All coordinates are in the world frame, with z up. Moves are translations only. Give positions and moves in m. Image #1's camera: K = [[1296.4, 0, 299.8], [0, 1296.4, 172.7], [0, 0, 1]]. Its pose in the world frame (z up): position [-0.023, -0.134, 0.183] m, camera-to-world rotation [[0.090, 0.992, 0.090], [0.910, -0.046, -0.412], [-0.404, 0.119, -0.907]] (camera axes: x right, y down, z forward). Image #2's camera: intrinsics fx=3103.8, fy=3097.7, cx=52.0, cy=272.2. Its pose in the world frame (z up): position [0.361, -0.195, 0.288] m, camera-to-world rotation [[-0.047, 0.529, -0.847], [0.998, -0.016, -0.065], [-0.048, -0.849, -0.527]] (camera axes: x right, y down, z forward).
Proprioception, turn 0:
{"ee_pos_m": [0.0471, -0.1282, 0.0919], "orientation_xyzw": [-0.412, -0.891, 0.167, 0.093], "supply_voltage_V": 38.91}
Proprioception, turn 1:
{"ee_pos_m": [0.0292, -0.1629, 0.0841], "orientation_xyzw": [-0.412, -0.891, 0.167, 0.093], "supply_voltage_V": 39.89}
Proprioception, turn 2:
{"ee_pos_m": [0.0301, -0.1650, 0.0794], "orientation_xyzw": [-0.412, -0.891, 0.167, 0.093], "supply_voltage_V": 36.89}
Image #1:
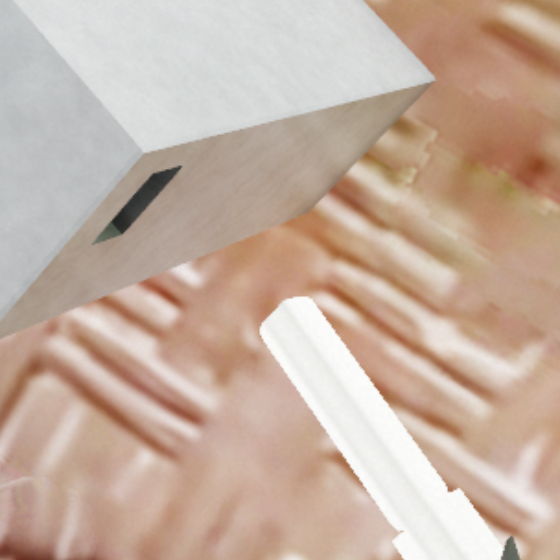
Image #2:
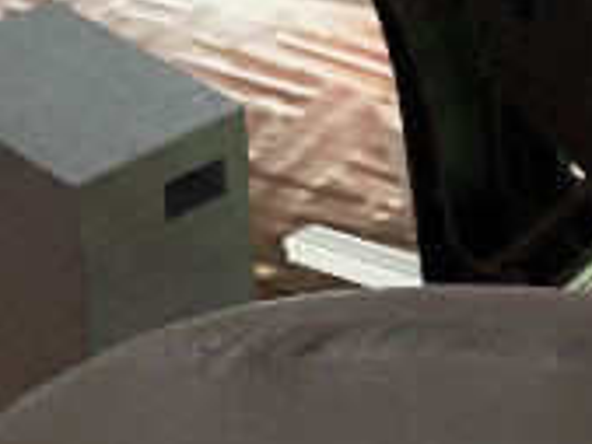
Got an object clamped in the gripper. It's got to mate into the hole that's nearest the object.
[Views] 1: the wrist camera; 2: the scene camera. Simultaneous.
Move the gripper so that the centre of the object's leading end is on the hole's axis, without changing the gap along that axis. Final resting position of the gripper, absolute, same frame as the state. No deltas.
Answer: [0.0324, -0.1677, 0.0814]
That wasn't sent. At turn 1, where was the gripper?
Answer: [0.0292, -0.1629, 0.0841]
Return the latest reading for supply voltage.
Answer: 36.89 V
